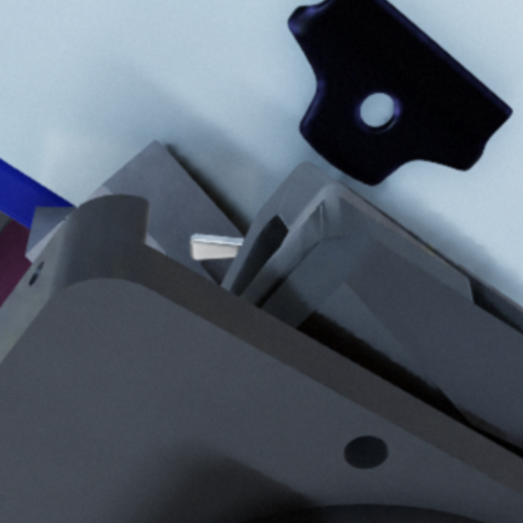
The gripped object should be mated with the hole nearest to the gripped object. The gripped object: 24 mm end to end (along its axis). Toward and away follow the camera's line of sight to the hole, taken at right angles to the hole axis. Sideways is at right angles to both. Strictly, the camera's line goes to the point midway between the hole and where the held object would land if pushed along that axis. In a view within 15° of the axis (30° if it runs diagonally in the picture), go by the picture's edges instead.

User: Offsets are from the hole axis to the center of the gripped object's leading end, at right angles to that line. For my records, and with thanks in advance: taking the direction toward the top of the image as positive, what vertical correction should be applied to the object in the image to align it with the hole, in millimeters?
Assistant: -4 mm

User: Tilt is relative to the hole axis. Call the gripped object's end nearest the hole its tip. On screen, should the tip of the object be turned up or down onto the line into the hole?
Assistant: up

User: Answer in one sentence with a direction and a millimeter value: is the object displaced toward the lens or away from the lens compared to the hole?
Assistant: It is displaced 5 mm toward the lens.

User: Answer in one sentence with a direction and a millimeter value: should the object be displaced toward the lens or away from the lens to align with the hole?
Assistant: It should be displaced 5 mm away from the lens.

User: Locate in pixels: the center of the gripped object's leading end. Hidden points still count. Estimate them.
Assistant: (234, 284)

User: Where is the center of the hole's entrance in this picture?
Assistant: (251, 299)

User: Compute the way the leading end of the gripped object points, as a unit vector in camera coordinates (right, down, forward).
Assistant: [-0.60, 0.55, 0.58]

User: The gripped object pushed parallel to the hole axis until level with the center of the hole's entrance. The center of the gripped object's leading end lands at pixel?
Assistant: (225, 290)
